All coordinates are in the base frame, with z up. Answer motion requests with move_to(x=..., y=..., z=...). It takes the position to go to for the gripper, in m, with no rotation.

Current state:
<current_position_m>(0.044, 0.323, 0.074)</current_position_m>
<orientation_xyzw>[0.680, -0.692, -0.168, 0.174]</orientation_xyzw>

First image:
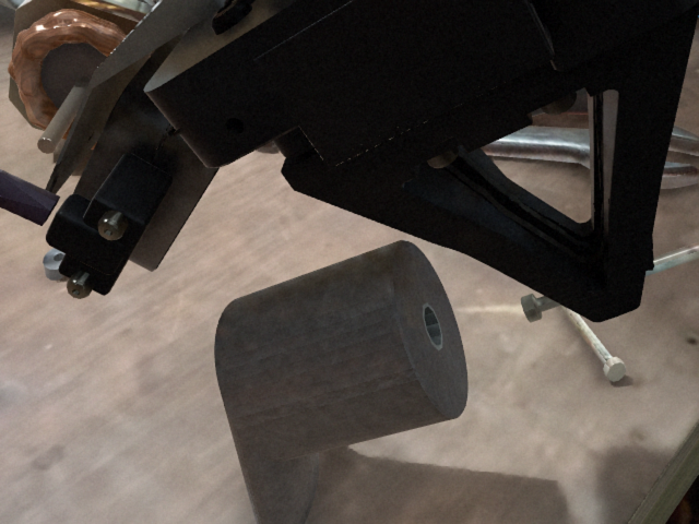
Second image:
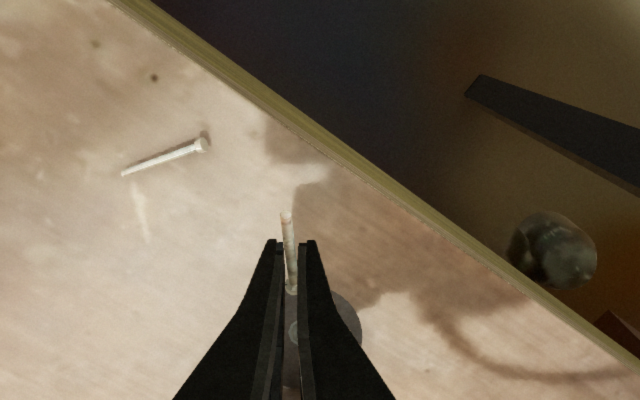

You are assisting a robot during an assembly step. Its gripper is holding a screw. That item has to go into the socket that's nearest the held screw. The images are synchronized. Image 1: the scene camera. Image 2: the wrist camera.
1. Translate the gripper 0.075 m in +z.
move_to(x=0.044, y=0.323, z=0.149)
